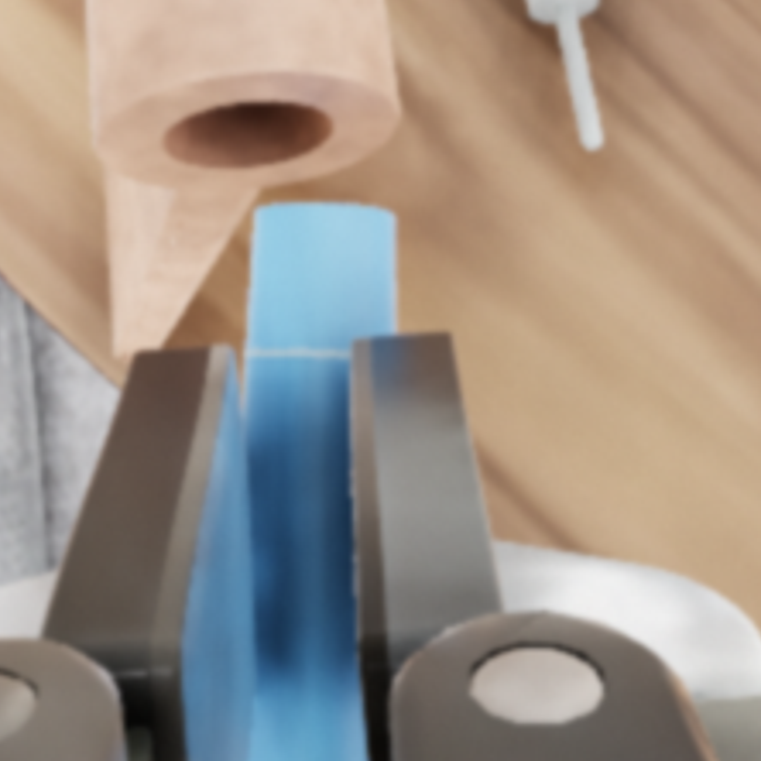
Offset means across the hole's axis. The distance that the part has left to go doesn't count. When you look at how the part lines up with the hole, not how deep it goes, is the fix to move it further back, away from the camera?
Yes

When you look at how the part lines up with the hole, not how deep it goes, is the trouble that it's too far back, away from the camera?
No

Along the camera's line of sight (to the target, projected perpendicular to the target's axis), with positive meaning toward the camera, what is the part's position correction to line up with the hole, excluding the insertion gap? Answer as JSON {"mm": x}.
{"mm": -3}

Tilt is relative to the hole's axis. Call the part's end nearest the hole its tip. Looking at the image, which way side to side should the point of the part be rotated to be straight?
Left

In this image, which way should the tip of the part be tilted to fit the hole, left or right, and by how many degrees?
Left, 8.2 degrees

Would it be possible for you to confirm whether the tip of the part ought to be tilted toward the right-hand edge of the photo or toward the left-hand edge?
It ought to be tilted toward the left-hand edge.

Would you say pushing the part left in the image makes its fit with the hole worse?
No

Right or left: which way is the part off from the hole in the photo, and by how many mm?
Right, 5 mm

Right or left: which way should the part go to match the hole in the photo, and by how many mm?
Left, 5 mm

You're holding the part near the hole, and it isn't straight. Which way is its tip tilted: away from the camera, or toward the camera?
toward
